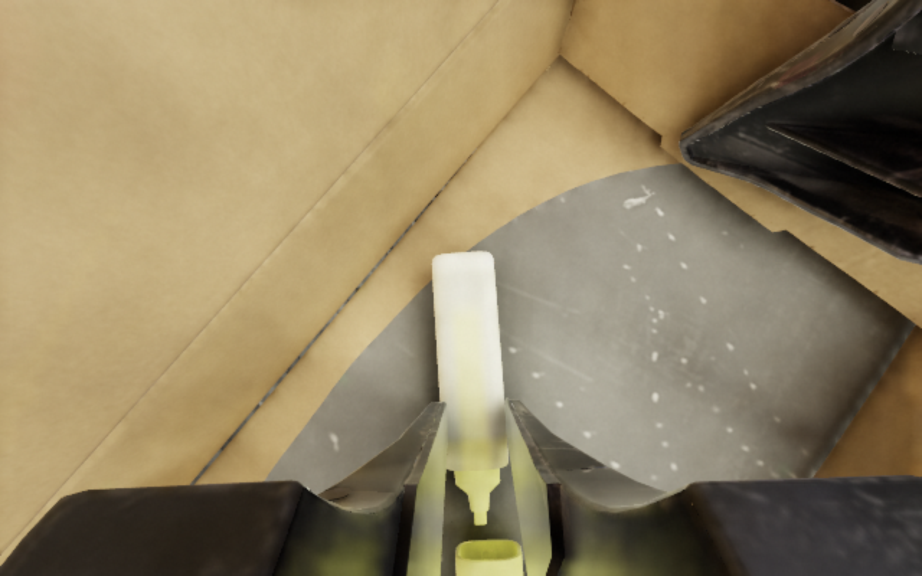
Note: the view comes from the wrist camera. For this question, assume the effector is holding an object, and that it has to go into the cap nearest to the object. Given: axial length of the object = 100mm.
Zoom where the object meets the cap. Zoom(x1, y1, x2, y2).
zoom(410, 400, 580, 570)
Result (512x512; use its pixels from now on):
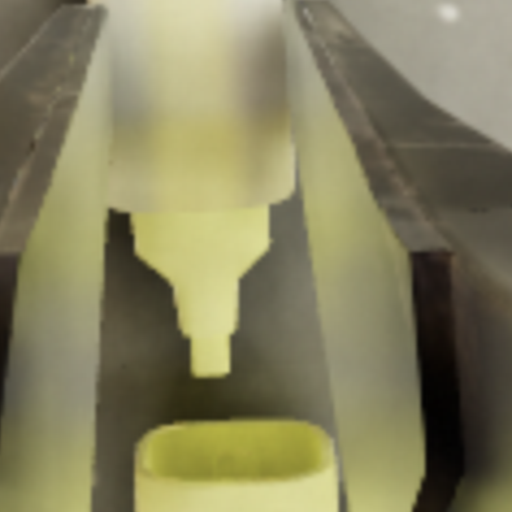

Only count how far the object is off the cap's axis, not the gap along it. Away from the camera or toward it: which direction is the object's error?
Away from the camera.

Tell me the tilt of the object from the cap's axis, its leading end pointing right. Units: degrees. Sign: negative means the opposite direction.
0.4

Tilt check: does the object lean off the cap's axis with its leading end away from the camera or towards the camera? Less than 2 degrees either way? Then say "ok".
Away

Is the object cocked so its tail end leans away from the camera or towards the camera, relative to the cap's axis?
Towards
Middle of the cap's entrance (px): (233, 450)
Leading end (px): (211, 372)
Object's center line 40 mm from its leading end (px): (188, 44)
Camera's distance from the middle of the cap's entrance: 17.2 cm
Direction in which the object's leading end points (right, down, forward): [0.07, 1.00, -0.01]

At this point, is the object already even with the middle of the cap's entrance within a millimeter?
No
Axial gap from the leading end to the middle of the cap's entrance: 7.9 mm
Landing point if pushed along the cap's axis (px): (215, 442)
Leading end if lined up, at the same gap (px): (229, 379)
